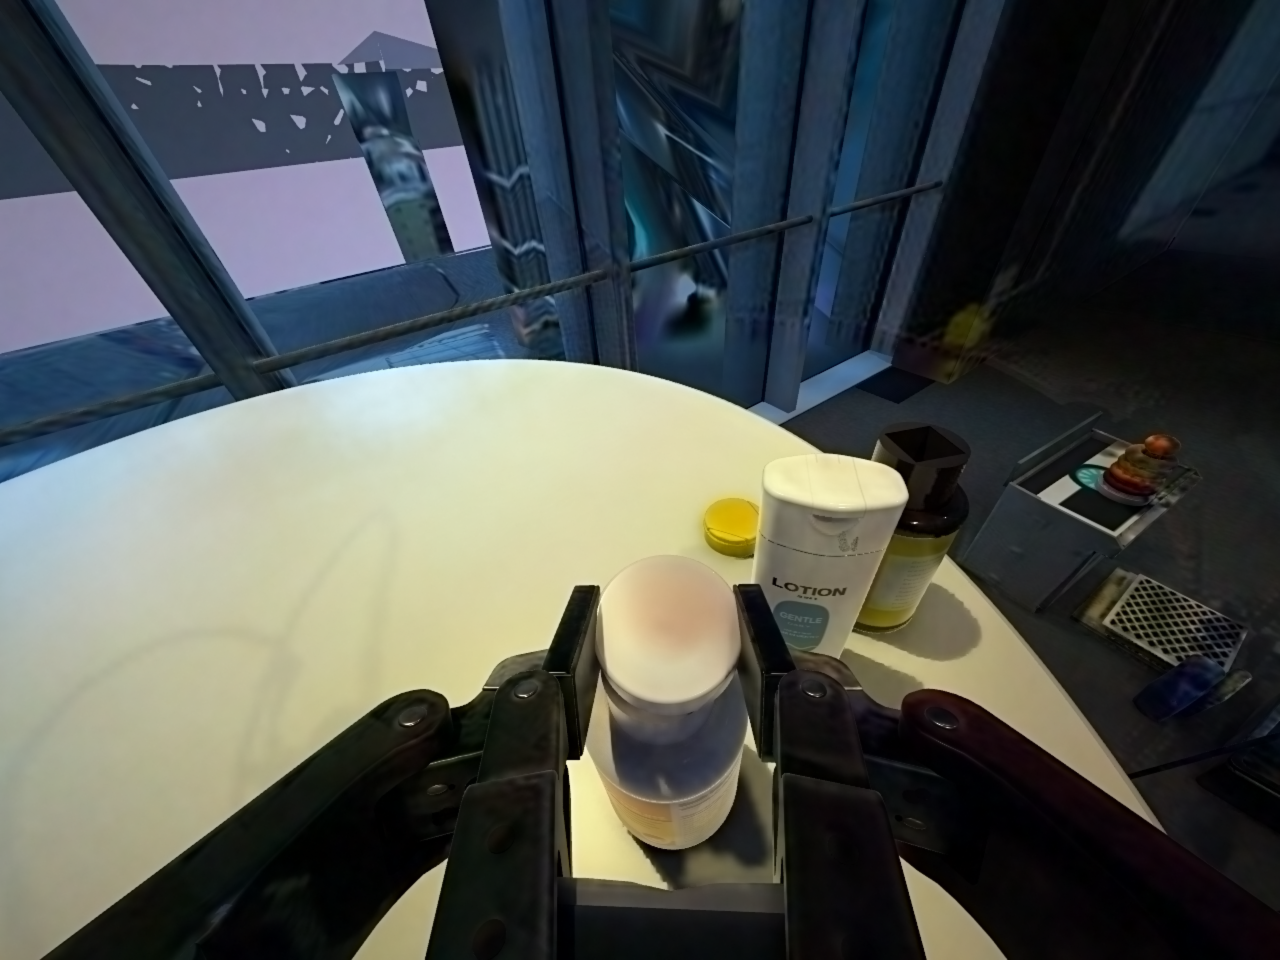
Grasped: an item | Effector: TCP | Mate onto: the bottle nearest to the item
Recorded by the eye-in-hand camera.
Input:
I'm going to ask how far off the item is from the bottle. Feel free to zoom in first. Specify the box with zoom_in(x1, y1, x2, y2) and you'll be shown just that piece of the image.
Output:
zoom_in(520, 510, 770, 760)
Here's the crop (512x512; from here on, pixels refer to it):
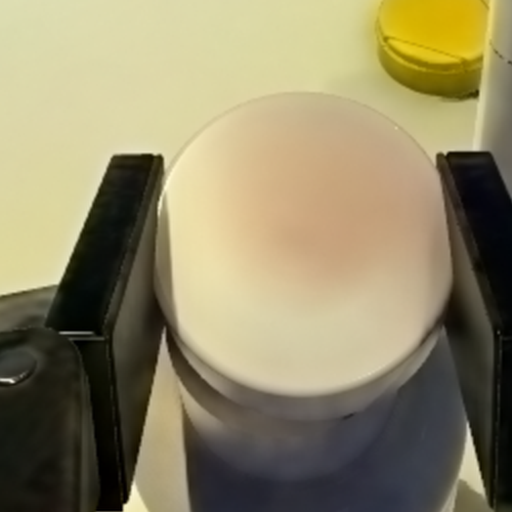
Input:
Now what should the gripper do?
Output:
Tilt the item's upper end 11° away from the camera, pivoting on its lower end. Shift the item 4 mm left. Then guide it straight on.
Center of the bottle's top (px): [282, 310]
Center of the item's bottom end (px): [303, 260]
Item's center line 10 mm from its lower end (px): [300, 232]
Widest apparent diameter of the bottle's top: 238 px
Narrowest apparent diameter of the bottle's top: 226 px
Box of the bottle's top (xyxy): [164, 207, 401, 437]
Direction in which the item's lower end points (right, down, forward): [0.08, 0.63, 0.77]
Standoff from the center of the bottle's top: 13 mm
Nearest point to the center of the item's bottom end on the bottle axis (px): [276, 263]
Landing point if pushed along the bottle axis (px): [307, 307]
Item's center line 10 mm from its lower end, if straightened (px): [299, 218]
